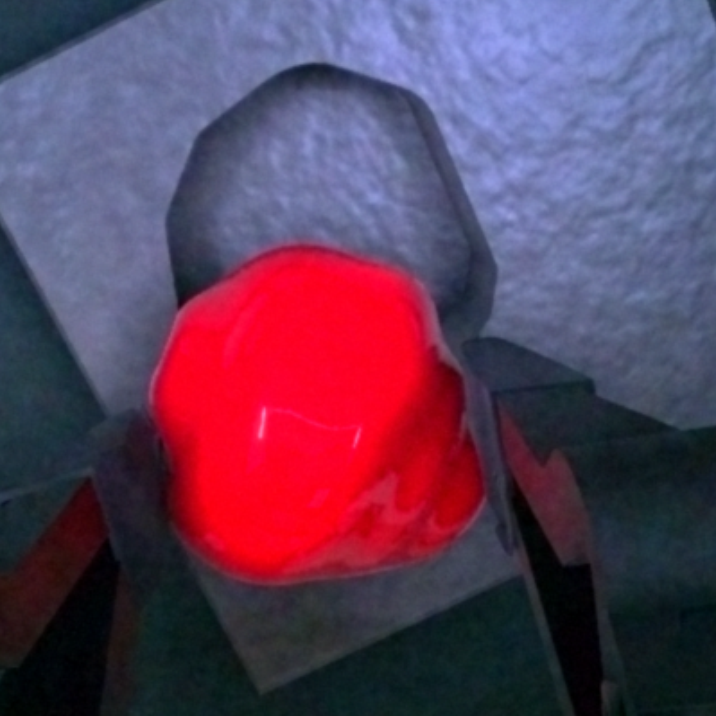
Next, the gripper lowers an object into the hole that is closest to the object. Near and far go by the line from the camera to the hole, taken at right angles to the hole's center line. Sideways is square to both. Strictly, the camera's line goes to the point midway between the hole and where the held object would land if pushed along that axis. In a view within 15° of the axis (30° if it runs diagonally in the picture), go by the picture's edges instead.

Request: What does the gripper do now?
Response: Swing the object's rear end 13° right and 5° toward the camera, pivoting on its leading end. Shift the object 14.5 mm right and 17.9 mm toward the camera. Then guide it straight in.
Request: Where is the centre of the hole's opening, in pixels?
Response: (332, 248)
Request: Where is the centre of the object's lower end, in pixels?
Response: (321, 413)
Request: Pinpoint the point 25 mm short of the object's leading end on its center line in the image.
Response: (320, 505)
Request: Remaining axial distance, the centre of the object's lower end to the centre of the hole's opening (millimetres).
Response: Hard to tell when looking along the axis: about 0 to 17 mm. A side view would settle it.
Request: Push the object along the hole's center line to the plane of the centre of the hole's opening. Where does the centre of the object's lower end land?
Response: (309, 386)
